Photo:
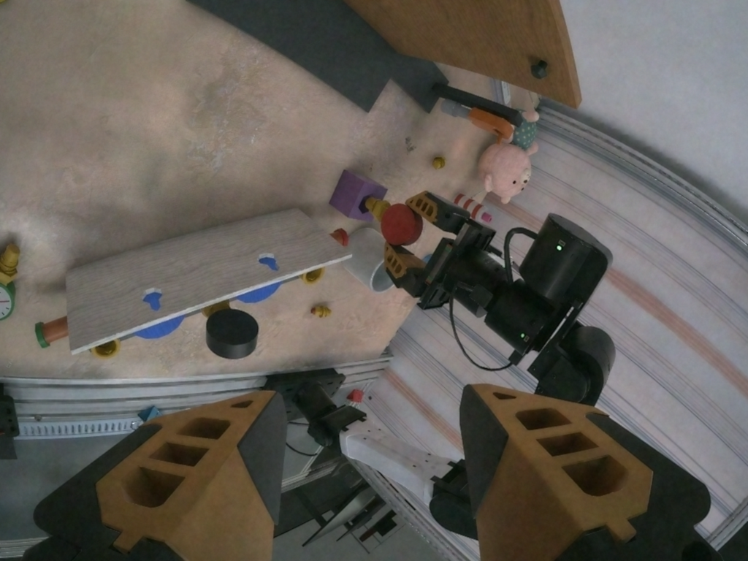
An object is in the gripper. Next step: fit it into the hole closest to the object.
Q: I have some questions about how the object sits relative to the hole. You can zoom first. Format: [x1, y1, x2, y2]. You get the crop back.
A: [320, 160, 420, 260]
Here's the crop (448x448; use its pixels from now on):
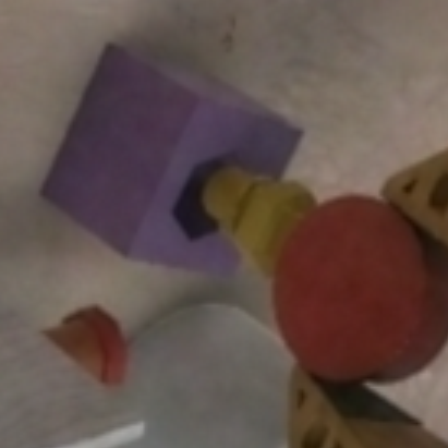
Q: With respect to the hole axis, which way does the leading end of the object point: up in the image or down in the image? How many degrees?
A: up, 0.7 degrees
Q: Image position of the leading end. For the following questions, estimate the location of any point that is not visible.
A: [220, 188]
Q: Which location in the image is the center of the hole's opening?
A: [212, 196]
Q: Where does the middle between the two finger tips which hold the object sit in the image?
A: [346, 276]
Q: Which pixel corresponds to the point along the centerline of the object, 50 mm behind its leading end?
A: [341, 272]
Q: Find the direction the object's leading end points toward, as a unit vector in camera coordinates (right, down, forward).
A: [-0.64, -0.57, 0.51]
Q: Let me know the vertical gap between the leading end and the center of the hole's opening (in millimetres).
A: 1.8 mm
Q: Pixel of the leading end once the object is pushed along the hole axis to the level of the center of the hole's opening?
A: [216, 185]
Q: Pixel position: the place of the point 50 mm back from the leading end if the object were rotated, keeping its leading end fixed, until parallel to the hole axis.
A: [342, 270]
